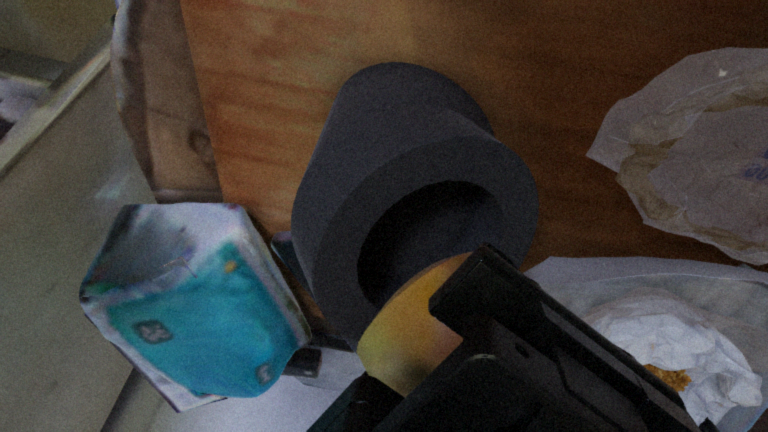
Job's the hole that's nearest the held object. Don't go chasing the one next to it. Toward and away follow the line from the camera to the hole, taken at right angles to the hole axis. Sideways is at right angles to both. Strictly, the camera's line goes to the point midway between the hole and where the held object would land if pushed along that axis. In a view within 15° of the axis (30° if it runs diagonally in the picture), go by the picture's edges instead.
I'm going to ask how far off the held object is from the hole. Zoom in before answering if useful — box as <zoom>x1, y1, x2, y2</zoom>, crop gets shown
<zoom>240, 0, 650, 410</zoom>
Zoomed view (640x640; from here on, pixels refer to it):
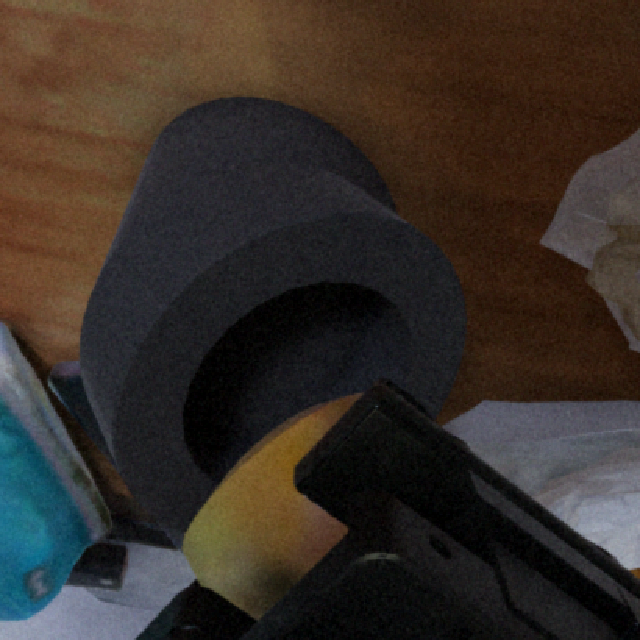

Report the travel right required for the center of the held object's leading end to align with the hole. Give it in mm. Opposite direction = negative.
16.7

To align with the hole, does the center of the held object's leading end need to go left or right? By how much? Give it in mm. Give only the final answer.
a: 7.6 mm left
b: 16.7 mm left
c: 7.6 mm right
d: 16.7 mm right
d

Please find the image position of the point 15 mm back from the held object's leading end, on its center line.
[313, 512]

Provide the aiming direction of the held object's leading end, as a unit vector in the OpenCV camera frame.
[-0.60, -0.66, 0.46]

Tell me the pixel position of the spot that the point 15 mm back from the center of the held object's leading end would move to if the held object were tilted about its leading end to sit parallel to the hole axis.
[302, 507]

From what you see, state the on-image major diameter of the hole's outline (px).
256

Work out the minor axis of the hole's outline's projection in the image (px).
179

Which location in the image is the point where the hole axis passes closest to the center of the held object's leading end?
[321, 418]

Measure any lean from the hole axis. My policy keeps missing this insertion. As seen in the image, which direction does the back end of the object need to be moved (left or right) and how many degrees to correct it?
Left, 5.2 degrees

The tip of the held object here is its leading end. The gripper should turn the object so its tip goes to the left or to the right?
So the tip goes to the right.

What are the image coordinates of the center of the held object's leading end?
[275, 467]

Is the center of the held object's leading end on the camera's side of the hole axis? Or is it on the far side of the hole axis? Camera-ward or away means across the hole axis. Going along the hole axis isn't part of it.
far side

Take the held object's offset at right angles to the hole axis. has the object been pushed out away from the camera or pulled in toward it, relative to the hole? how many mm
pushed out away from the camera, 4.5 mm

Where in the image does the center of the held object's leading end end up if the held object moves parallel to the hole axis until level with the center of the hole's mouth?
[258, 442]

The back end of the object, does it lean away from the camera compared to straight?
Yes

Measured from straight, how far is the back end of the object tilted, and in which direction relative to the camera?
23.0°, away from the camera

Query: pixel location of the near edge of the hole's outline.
[246, 312]

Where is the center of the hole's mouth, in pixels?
[302, 394]
